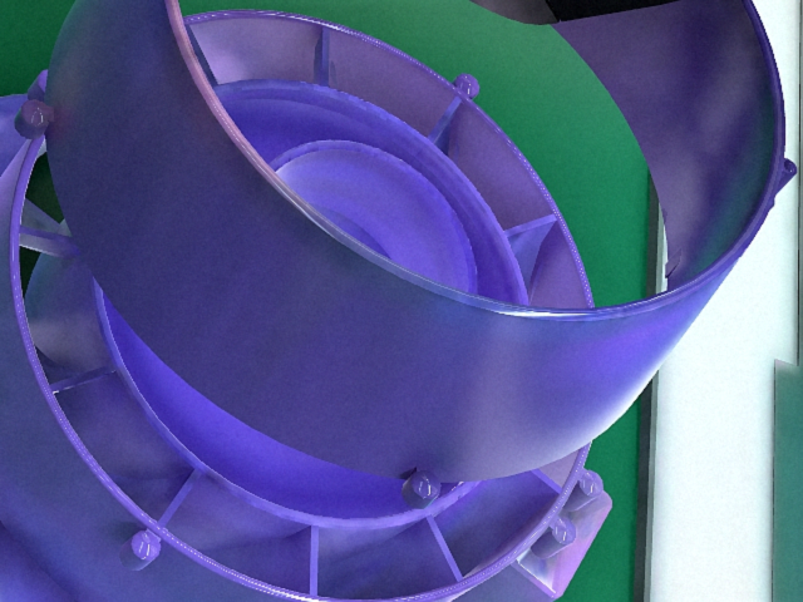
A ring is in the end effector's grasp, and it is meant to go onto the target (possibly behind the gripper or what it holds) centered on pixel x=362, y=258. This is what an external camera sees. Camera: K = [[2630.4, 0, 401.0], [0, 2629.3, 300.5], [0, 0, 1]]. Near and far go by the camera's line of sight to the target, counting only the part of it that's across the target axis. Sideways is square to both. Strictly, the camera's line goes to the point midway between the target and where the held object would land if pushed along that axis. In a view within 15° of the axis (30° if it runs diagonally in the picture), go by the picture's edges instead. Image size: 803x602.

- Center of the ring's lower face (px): (374, 177)
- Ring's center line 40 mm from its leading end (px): (464, 51)
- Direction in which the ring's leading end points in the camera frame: [-0.40, 0.51, 0.76]
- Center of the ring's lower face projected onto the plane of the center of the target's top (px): (340, 209)
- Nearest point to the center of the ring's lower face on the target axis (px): (396, 226)
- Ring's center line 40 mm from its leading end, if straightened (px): (476, 77)
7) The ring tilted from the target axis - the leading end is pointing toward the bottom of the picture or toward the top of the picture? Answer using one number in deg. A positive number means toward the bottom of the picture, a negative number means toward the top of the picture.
+6.9
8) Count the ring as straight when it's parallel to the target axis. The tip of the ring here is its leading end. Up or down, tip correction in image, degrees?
Up 6.9°
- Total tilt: 7.7°
